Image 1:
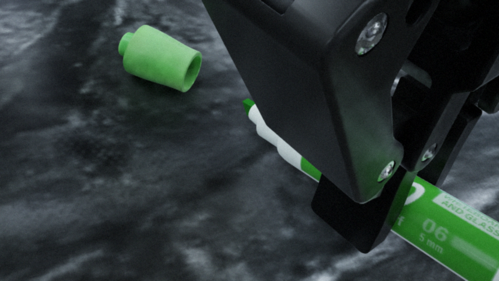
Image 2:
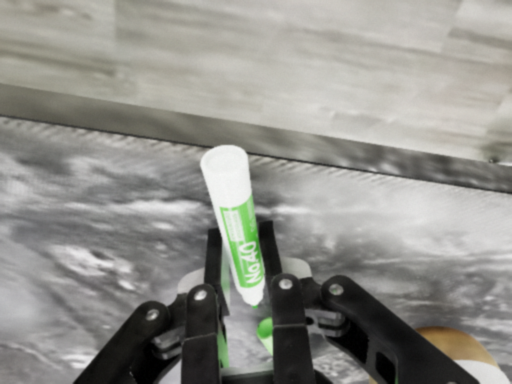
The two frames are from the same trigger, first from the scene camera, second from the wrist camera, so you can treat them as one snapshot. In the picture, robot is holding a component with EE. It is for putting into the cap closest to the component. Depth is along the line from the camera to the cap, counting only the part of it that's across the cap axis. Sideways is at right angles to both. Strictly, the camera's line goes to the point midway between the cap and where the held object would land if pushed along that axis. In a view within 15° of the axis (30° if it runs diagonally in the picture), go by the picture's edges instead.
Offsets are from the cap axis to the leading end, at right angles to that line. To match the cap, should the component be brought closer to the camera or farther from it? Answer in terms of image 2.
Farther

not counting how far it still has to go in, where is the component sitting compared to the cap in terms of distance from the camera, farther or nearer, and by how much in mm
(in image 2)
nearer, 3.8 mm

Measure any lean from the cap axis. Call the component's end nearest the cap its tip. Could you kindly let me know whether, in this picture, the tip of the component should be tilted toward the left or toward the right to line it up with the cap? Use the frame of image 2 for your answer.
The tip should be tilted toward the right.

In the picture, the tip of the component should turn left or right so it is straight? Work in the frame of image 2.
right

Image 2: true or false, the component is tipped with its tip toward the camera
false

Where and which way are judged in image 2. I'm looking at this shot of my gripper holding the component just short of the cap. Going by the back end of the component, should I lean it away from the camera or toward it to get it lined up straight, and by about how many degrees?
Away from the camera, 24°

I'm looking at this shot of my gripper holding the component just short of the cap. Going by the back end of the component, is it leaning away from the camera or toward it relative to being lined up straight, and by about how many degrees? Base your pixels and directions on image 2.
Toward the camera, 24°

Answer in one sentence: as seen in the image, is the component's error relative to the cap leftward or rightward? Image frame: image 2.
Its error is rightward.

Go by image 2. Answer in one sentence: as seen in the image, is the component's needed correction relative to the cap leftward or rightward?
Its needed correction is leftward.
